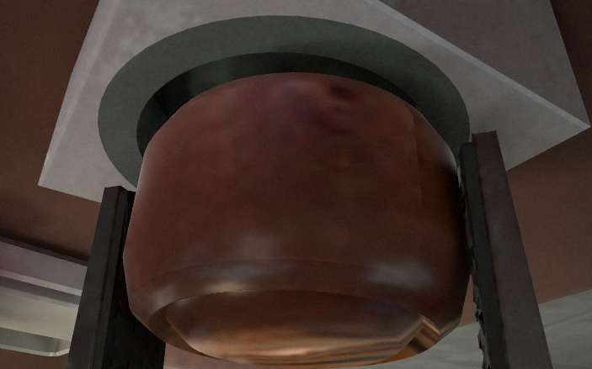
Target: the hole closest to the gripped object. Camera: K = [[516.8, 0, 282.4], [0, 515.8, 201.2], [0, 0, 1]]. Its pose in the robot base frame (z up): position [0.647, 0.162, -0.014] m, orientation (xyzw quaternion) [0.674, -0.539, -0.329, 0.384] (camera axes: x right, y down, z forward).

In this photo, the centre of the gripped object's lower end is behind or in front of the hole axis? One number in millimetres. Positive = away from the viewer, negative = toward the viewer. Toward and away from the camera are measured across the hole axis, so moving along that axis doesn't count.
-3.8
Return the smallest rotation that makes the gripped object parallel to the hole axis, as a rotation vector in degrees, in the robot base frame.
[1, 0, 0]
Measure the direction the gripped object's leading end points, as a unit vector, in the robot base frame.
[0.00, -0.01, -1.00]
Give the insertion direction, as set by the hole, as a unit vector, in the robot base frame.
[0.00, 0.00, -1.00]
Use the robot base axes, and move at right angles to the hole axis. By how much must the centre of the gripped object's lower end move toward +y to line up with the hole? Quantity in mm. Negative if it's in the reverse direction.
2.9
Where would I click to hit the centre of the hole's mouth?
(282, 157)
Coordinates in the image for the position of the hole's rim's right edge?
(426, 161)
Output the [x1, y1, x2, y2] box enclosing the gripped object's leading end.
[157, 70, 443, 230]
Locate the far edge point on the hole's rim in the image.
(282, 222)
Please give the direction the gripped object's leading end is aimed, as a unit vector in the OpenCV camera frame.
[0.04, -0.87, 0.49]
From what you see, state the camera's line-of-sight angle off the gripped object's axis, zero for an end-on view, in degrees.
57
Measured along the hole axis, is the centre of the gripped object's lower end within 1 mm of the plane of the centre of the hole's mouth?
No
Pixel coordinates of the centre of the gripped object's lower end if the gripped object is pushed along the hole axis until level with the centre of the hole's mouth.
(298, 149)
